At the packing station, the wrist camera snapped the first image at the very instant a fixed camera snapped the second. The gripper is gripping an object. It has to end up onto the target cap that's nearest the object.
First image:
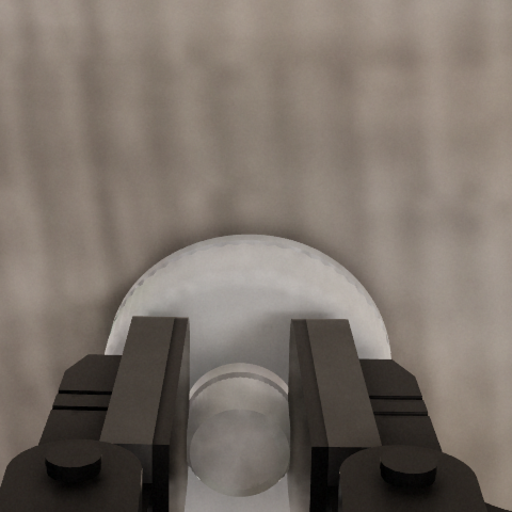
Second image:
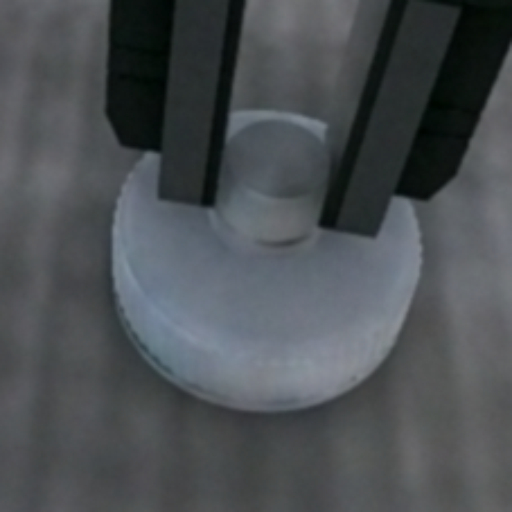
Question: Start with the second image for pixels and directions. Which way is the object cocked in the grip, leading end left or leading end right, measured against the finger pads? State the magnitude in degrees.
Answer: right, 1 deg

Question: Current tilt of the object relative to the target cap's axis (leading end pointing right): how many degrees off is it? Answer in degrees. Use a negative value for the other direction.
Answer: -1

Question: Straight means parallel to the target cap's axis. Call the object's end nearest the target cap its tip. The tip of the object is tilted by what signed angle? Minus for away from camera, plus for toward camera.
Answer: +2°

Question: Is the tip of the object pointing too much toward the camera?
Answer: Yes

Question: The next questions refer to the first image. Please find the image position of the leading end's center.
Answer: [240, 412]

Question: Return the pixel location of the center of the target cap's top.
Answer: [245, 409]

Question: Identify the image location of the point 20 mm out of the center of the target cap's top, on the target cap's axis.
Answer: [241, 497]

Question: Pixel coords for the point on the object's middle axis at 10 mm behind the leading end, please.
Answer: [239, 452]

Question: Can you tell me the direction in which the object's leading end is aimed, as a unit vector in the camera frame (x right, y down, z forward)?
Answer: [0.04, -0.30, 0.95]

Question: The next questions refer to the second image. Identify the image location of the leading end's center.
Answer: [266, 213]

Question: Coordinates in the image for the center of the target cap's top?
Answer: [270, 220]

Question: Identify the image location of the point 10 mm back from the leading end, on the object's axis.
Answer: [277, 160]

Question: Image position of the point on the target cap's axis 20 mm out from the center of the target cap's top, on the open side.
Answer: [291, 114]

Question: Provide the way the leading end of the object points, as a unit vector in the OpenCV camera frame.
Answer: [-0.13, 0.66, 0.74]

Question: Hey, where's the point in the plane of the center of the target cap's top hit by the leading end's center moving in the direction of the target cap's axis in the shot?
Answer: [265, 218]

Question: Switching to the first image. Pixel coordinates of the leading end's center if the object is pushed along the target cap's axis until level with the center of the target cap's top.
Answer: [240, 408]

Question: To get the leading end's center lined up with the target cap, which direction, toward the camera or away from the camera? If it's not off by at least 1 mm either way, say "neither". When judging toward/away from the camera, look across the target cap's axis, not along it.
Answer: neither
